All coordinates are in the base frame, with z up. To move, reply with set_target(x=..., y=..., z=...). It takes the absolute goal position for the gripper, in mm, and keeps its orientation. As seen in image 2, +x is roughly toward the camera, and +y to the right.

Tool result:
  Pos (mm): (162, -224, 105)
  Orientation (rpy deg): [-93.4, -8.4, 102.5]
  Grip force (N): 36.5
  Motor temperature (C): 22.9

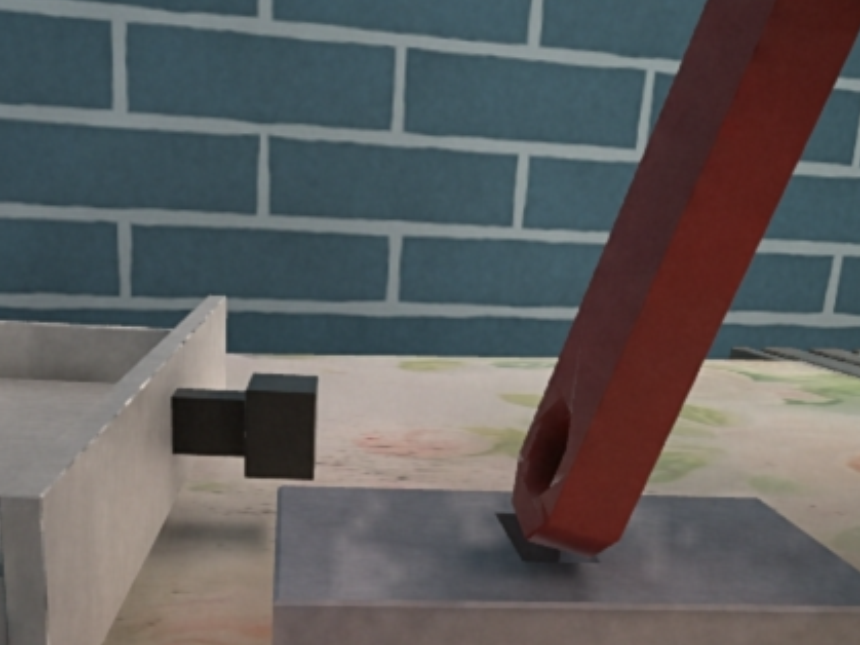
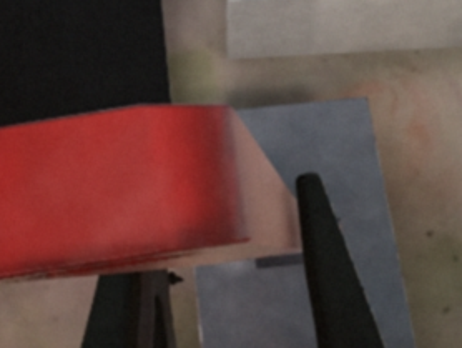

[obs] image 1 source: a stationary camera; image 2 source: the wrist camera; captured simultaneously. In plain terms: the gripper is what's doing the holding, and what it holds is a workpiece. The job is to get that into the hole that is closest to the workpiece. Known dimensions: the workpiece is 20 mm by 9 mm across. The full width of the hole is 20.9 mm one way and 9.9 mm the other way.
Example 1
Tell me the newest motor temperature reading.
22.9 C
